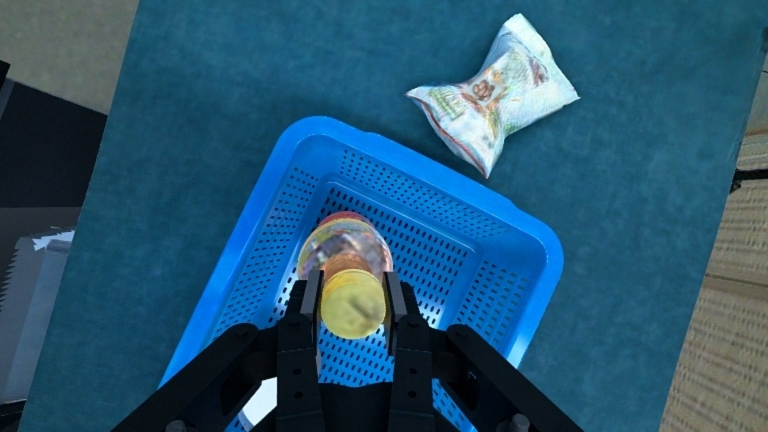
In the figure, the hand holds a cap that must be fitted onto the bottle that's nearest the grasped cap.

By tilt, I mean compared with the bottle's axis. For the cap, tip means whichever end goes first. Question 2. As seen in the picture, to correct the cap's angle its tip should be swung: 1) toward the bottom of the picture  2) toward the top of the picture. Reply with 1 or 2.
1
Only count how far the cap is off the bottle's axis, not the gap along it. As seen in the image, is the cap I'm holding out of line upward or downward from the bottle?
downward
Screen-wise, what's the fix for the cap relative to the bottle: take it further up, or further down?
Take it further up on the screen.
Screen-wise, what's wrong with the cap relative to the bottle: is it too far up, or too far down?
It's too far down on the screen.
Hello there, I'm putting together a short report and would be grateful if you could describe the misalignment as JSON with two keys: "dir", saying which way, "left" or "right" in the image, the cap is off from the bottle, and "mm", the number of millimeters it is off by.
{"dir": "right", "mm": 4.1}
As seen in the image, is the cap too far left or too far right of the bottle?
Too far right
